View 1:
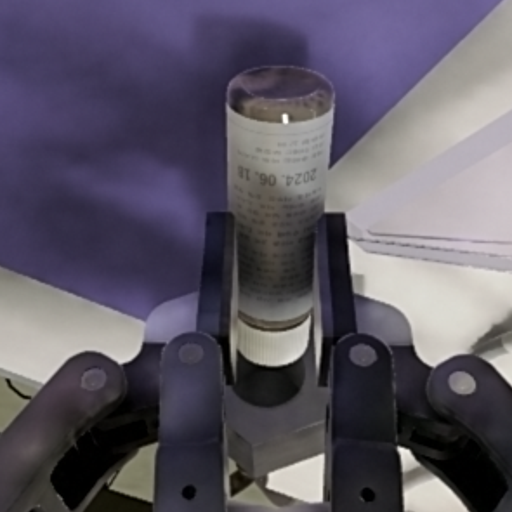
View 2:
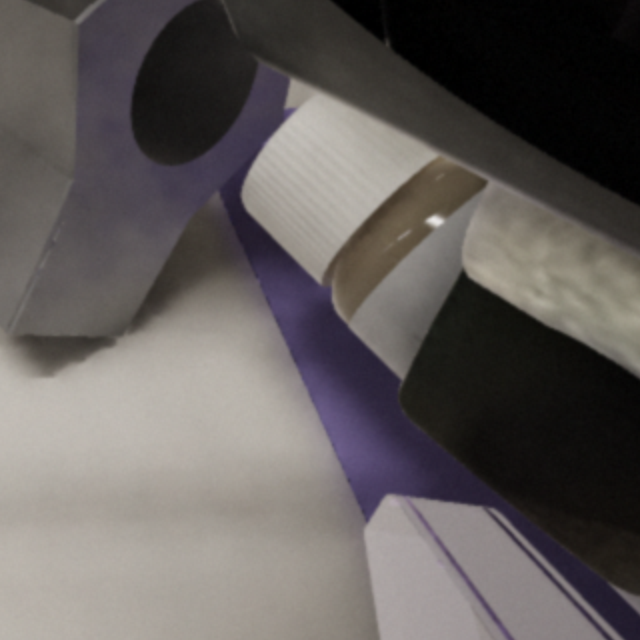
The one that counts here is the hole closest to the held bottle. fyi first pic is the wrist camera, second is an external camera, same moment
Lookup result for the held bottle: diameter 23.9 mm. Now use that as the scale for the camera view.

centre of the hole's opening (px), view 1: (266, 371)
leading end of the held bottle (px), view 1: (271, 341)
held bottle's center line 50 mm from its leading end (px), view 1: (276, 193)
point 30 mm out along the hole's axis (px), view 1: (264, 321)
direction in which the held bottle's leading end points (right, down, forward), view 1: [0.00, 0.78, 0.63]
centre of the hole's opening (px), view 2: (198, 84)
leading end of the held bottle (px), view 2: (305, 142)
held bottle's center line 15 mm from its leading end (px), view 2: (405, 228)
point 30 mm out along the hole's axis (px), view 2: (392, 174)
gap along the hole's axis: 19.7 mm
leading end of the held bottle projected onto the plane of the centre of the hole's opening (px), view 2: (188, 87)
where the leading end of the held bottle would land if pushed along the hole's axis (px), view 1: (272, 372)
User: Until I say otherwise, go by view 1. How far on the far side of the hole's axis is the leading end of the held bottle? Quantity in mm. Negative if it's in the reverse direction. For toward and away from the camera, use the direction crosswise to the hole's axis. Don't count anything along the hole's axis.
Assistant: -0.4
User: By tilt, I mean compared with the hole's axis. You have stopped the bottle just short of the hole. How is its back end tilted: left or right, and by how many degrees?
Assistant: Right, 2°
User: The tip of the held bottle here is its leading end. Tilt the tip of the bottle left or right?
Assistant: Right
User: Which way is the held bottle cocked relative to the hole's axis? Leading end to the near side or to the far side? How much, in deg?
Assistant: near side, 16°
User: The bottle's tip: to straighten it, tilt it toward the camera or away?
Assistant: Away, by 16°.
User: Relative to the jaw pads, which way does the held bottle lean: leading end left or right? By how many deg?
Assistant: left, 1°
